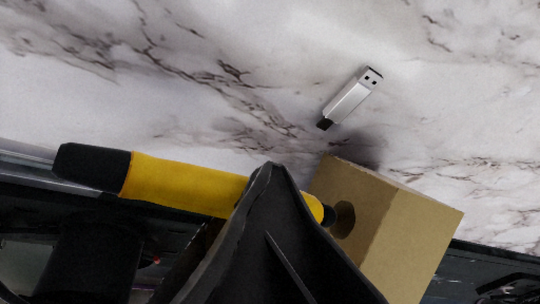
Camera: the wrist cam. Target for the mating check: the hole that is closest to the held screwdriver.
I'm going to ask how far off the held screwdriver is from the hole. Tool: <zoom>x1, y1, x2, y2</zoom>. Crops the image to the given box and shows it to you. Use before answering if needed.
<zoom>290, 170, 400, 280</zoom>
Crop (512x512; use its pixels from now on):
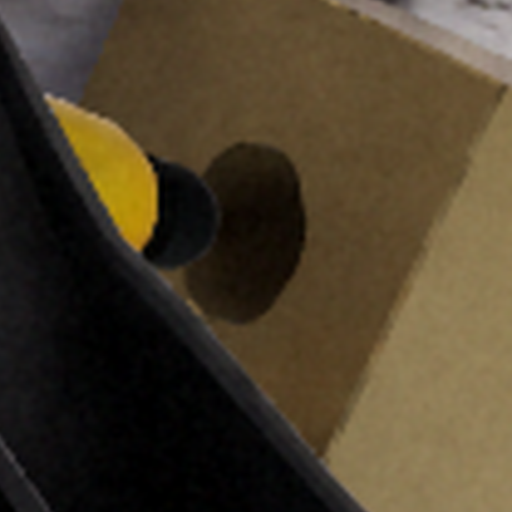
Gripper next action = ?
Tilt the held screwdriver's back end 2.6° toward the top of the picture and 9.6° to the far side, pivoting on its leading end. Shift the held screwdriver 7.3 mm to the far side. Then push it straight in.
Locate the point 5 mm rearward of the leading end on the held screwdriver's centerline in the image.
(162, 214)
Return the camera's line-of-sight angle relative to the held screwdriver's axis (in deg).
42.7
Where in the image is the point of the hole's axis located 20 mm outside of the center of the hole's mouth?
(108, 193)
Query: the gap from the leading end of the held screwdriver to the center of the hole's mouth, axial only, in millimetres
12.9
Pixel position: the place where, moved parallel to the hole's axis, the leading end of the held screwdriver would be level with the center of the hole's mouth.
(278, 245)
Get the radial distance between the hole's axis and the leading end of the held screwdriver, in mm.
7.3
